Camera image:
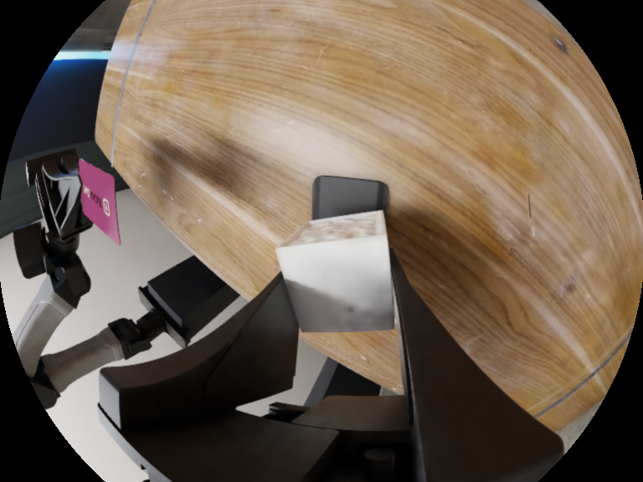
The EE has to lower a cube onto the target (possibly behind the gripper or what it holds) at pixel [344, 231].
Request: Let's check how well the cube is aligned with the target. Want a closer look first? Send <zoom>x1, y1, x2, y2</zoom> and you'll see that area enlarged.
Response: <zoom>250, 100, 470, 320</zoom>
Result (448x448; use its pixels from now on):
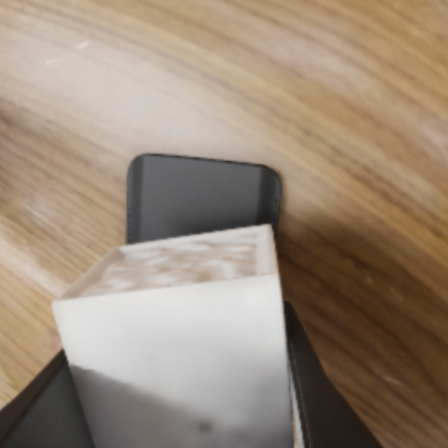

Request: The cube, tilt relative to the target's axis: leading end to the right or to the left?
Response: Left

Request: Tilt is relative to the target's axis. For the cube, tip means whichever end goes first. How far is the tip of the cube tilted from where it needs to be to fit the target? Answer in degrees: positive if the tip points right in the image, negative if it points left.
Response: -7°

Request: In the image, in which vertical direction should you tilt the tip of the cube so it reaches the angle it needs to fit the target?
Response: Up

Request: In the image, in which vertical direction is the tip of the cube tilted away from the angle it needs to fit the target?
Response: Down

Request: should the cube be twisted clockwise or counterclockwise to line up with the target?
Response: clockwise

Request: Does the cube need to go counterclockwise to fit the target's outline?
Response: No

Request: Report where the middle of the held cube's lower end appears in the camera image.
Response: [203, 310]

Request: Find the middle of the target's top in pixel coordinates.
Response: [192, 268]

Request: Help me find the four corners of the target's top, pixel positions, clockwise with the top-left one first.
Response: [138, 153], [266, 166], [239, 372], [132, 349]

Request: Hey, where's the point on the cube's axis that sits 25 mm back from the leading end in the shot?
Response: [194, 342]

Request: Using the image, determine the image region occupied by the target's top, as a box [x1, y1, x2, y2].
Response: [132, 153, 266, 372]

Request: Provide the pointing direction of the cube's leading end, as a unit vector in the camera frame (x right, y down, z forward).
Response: [0.23, -0.33, 0.91]

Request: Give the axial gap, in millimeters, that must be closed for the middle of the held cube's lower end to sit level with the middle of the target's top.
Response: 34 mm

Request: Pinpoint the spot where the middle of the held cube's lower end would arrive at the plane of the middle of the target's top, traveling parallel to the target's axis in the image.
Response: [223, 277]
